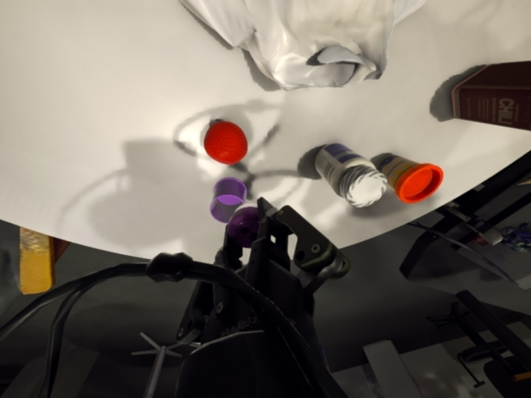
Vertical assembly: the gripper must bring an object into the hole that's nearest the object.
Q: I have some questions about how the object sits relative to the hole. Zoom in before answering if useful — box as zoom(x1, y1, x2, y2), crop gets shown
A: zoom(210, 140, 340, 270)
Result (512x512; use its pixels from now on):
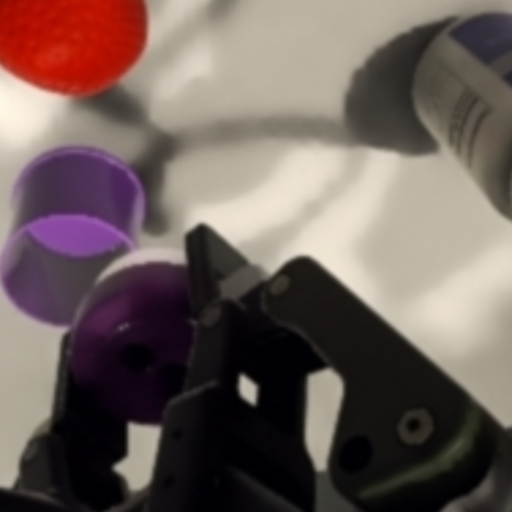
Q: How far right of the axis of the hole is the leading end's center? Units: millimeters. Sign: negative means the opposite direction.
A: 26.5
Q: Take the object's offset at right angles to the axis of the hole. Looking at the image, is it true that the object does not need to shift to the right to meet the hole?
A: Yes
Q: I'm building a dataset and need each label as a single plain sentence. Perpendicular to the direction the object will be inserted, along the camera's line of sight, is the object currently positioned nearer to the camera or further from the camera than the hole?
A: It is positioned nearer to the camera.
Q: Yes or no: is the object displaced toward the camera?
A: Yes
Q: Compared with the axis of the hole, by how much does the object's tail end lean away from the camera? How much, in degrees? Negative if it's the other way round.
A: -4
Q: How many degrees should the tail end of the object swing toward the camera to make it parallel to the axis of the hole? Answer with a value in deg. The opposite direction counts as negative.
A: -4
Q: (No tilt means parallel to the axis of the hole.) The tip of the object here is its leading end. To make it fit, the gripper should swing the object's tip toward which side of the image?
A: Left
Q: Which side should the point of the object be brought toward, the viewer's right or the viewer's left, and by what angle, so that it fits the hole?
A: The viewer's left, 4°
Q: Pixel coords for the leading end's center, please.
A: (160, 307)
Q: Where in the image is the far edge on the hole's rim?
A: (72, 325)
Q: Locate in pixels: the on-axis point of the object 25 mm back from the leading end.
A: (157, 364)
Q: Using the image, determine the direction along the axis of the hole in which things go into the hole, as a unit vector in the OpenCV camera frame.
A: [-0.10, -0.55, 0.83]
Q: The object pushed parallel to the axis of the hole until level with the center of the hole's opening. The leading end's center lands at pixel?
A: (158, 267)
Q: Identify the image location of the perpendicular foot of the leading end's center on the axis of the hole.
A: (66, 315)
